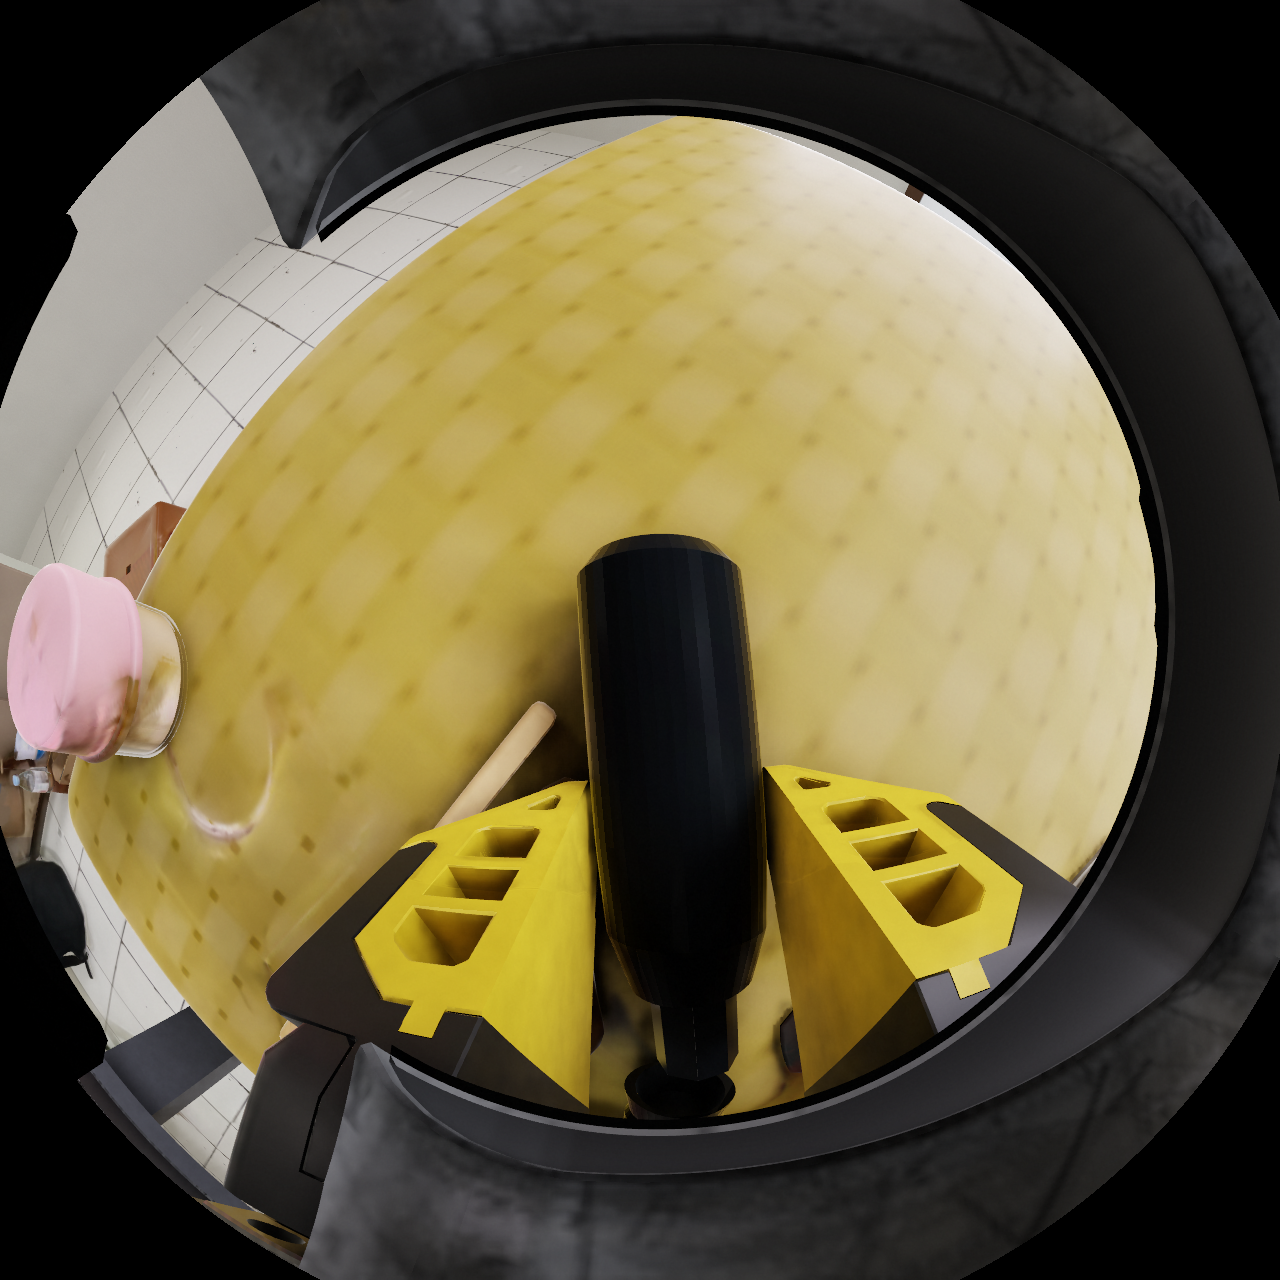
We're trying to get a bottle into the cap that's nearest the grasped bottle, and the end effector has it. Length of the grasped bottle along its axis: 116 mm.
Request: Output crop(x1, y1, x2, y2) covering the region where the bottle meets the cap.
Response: crop(530, 770, 980, 1220)
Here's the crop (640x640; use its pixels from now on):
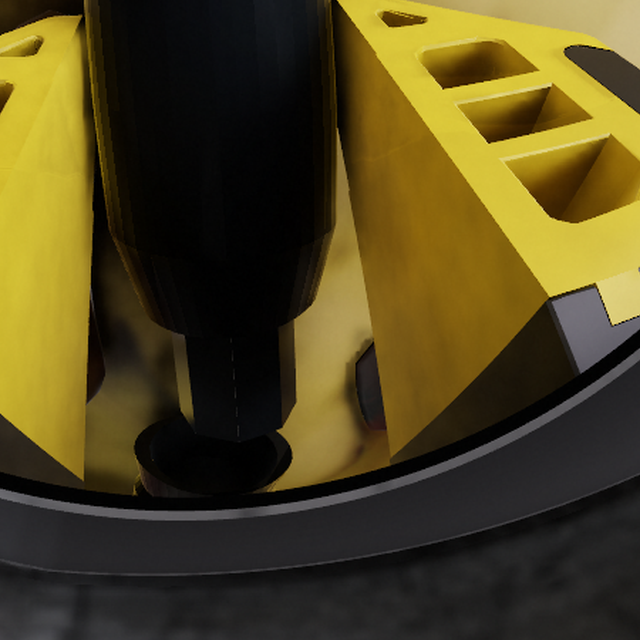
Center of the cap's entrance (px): [214, 452]
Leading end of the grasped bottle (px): [238, 408]
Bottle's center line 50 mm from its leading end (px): [221, 143]
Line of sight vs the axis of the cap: 49 degrees
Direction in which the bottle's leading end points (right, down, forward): [0.08, 0.98, -0.16]
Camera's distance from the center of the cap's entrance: 13.3 cm
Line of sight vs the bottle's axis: 51 degrees
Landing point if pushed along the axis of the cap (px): [230, 446]
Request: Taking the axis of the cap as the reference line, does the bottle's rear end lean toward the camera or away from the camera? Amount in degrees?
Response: Toward, 3 degrees
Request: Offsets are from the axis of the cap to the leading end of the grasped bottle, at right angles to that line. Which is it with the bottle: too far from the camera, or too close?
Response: Too far from the camera, 2.4 mm.
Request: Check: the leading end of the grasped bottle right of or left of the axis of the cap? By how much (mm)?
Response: Right, 2.4 mm
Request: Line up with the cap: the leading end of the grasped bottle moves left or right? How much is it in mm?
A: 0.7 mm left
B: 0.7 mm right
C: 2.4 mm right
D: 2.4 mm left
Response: D
